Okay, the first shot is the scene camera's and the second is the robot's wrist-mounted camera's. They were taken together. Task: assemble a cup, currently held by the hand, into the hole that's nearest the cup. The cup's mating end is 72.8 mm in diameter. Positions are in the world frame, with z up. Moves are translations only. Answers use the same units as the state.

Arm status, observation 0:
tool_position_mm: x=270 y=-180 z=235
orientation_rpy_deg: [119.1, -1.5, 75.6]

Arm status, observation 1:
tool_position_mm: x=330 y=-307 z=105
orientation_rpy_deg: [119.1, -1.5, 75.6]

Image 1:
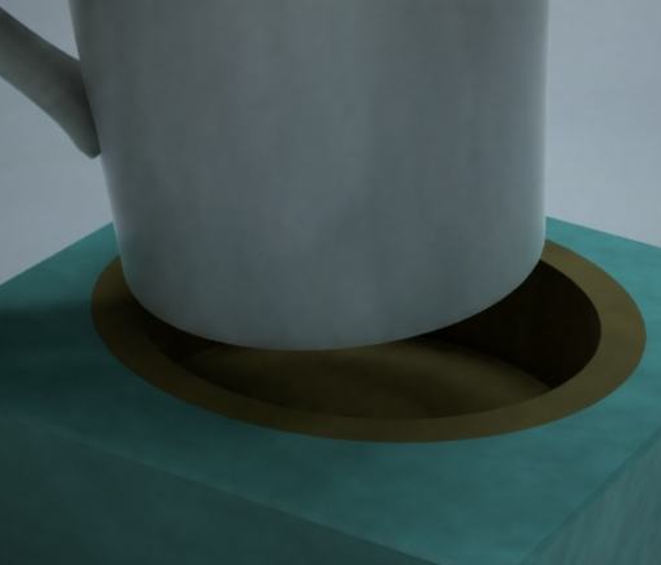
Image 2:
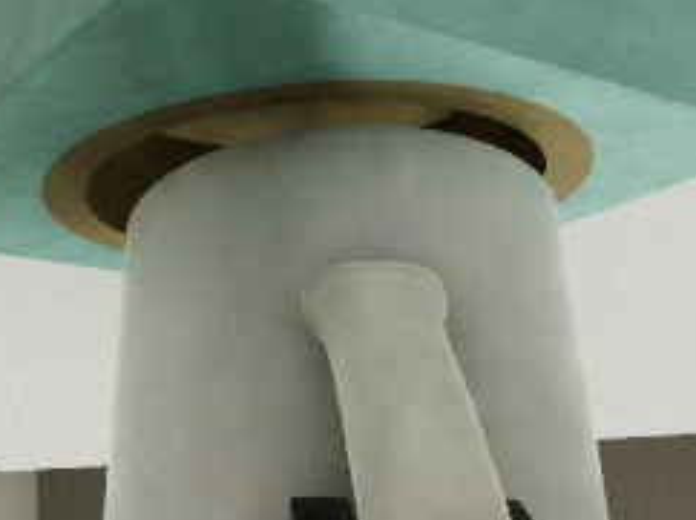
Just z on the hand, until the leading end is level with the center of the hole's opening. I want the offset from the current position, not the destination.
x=0 y=0 z=-9
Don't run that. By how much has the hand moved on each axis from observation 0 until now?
x=60 y=-127 z=-130
